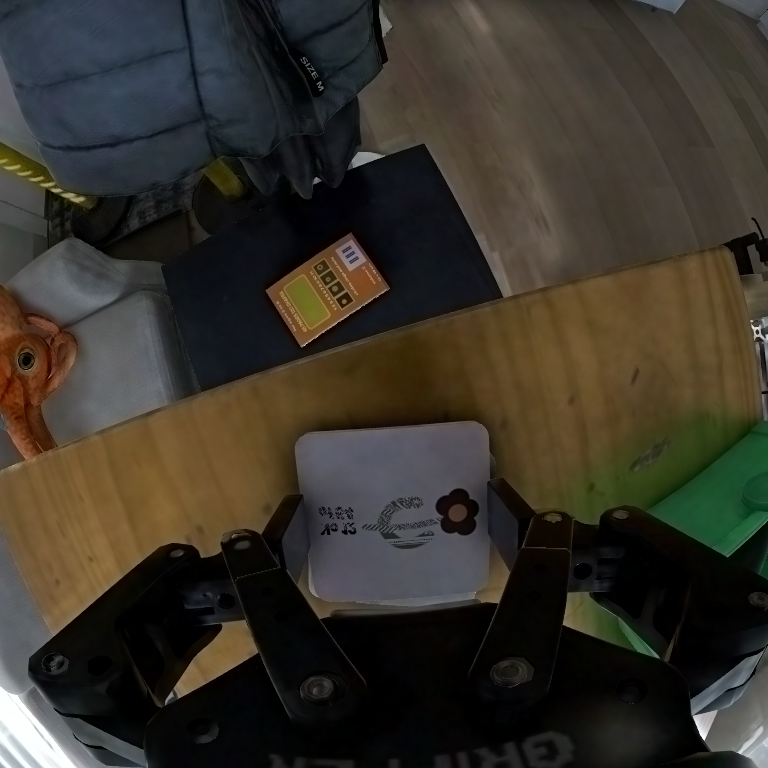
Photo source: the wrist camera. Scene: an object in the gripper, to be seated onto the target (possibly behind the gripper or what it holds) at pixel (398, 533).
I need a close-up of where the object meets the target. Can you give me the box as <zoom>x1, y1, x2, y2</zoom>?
<zoom>240, 330, 620, 710</zoom>
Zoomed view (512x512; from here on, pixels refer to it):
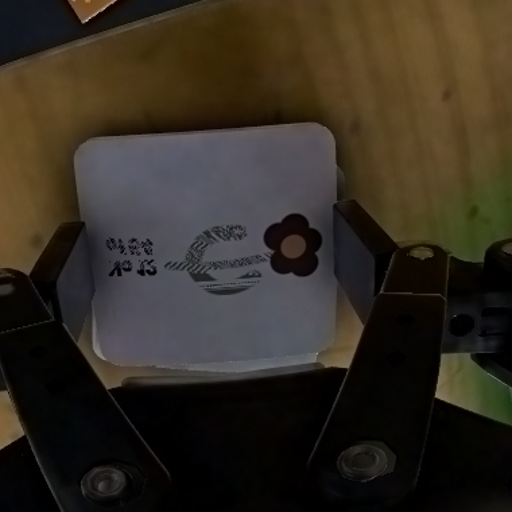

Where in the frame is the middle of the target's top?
(213, 274)

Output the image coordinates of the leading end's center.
(211, 253)

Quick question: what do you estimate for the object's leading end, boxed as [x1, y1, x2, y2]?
[74, 120, 331, 358]

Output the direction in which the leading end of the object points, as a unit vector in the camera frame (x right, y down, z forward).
[0.01, -0.05, 1.00]

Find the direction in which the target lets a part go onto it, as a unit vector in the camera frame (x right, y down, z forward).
[0.02, -0.04, 1.00]

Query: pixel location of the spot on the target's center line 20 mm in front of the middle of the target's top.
(214, 306)

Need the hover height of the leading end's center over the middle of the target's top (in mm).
2.4 mm

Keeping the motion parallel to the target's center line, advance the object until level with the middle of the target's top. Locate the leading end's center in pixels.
(211, 250)

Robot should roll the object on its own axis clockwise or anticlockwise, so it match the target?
clockwise

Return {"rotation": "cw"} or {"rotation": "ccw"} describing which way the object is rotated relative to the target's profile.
{"rotation": "ccw"}

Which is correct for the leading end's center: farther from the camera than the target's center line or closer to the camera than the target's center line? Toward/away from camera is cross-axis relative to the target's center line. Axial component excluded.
Closer

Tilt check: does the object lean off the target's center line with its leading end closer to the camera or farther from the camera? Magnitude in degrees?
0°

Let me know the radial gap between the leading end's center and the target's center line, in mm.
7.6 mm
